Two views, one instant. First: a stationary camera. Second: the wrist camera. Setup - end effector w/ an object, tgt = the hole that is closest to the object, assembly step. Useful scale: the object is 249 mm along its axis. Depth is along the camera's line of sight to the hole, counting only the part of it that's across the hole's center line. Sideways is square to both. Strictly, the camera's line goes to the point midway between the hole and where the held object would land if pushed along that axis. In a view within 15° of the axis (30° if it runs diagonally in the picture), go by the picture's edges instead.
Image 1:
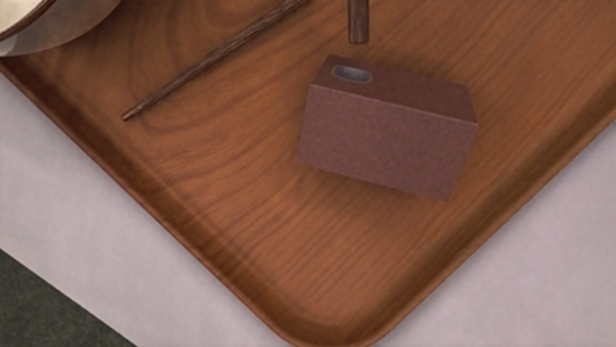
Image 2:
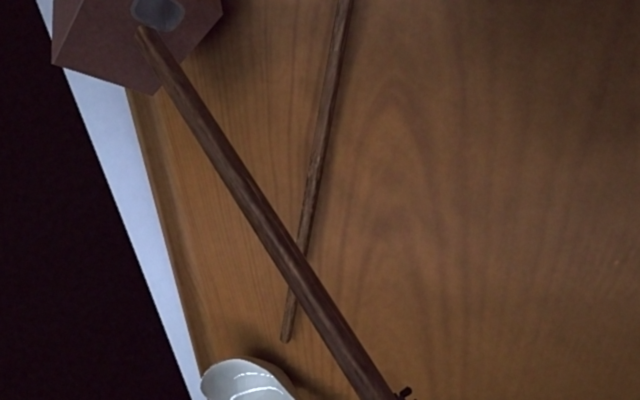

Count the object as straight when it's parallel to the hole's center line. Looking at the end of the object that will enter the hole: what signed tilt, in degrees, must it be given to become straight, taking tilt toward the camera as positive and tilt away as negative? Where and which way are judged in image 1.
-16.1°
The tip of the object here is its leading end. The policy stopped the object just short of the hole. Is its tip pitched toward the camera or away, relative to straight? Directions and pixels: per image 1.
Its tip is pitched toward the camera.
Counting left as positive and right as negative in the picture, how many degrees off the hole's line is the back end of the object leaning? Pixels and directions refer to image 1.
14.4°
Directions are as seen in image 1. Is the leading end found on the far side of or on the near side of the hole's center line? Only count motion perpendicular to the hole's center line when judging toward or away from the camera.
Near side
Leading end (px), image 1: [359, 44]
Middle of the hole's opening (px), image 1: [352, 73]
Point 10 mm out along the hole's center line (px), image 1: [359, 43]
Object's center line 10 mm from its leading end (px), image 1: [358, 8]
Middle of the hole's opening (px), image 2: [158, 11]
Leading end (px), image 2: [144, 34]
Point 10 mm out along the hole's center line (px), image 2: [160, 38]
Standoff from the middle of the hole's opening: 11.0 mm
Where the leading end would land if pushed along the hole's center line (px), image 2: [142, 4]
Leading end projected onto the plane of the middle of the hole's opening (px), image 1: [351, 78]
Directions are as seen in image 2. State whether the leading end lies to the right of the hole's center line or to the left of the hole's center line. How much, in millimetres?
Left, 4.1 mm
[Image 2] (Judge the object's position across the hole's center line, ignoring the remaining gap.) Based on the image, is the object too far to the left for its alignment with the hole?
Yes
